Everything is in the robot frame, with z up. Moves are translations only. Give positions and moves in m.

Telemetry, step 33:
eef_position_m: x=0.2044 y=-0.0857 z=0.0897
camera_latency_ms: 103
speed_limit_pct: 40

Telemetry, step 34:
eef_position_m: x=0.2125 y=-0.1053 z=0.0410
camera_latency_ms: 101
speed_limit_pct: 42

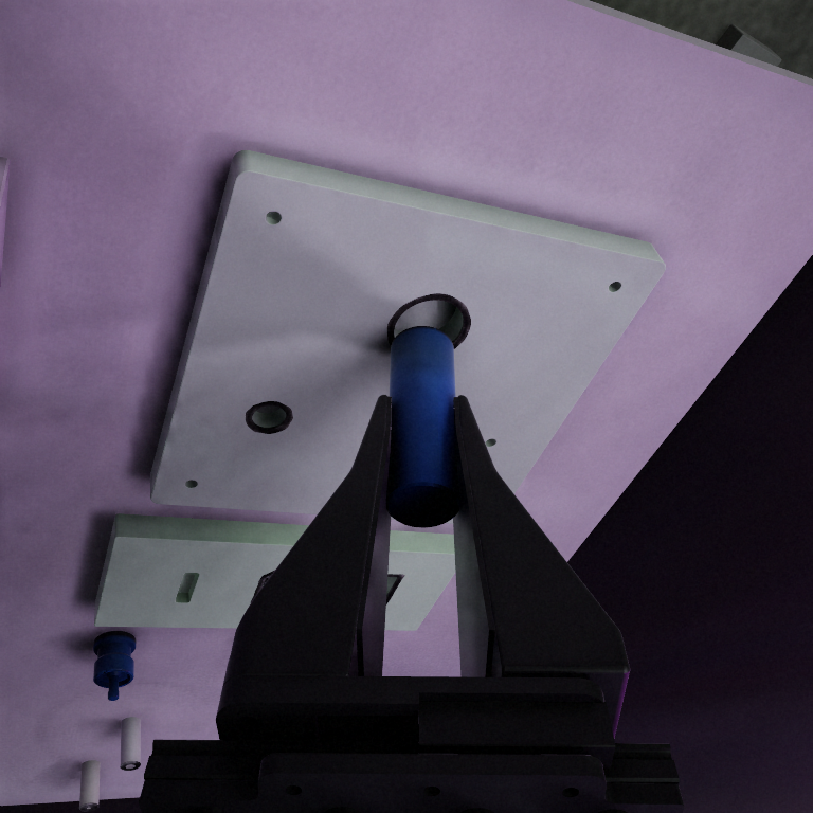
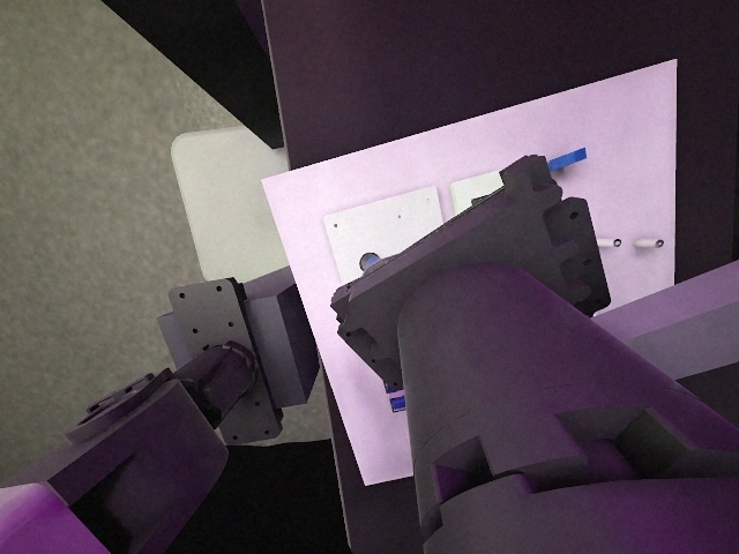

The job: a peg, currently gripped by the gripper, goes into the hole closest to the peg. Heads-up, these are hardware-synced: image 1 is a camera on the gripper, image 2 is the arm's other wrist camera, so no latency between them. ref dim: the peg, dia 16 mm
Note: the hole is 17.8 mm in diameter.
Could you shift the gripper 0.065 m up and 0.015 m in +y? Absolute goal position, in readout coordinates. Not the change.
x=0.2125 y=-0.0903 z=0.1060
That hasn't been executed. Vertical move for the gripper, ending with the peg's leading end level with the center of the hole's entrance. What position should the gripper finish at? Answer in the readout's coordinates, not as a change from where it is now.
x=0.2125 y=-0.1053 z=0.0371
